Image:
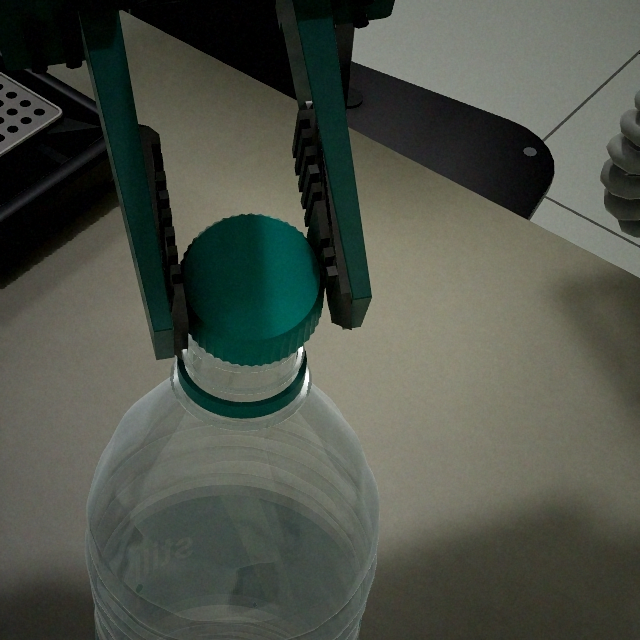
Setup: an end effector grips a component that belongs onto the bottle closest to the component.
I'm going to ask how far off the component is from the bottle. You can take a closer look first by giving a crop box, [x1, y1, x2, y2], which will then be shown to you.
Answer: [140, 140, 420, 420]
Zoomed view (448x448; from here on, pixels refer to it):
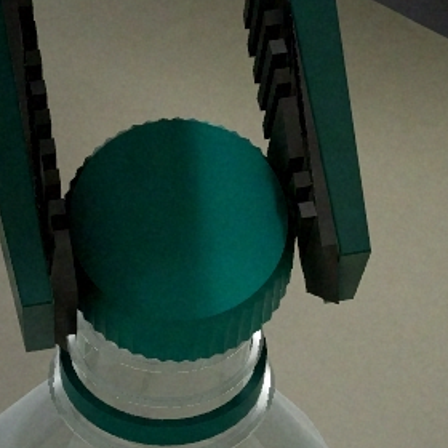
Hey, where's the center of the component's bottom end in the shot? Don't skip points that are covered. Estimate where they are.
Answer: (177, 254)
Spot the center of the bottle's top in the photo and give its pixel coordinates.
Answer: (166, 294)
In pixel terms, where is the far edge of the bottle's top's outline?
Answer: (170, 223)
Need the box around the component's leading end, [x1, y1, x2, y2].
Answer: [61, 149, 292, 361]
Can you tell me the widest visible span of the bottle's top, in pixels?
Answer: 198
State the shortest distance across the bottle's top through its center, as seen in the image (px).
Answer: 143
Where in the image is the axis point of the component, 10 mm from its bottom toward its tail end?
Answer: (178, 224)
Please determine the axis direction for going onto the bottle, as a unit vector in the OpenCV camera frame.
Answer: [-0.07, 0.69, 0.72]
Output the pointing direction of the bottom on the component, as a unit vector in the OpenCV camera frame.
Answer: [-0.06, 0.38, 0.92]
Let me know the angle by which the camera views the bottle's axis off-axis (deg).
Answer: 43
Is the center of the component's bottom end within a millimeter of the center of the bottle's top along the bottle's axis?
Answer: no
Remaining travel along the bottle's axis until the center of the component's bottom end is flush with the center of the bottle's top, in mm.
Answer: 10.9 mm
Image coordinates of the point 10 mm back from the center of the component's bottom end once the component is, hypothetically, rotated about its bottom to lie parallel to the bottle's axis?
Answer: (180, 202)
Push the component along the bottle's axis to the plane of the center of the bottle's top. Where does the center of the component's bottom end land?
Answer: (174, 308)
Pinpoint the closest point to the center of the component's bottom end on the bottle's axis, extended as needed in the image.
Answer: (169, 240)
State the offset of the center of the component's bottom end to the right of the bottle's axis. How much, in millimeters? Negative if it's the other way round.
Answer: 1.1
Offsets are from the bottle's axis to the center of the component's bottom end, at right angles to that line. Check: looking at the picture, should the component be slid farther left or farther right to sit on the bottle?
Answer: Farther left
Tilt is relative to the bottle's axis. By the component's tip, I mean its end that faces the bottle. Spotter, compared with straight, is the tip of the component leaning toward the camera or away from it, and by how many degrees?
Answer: Away from the camera, 21°
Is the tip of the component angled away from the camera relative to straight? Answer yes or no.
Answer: yes
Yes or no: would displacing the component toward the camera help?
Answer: No
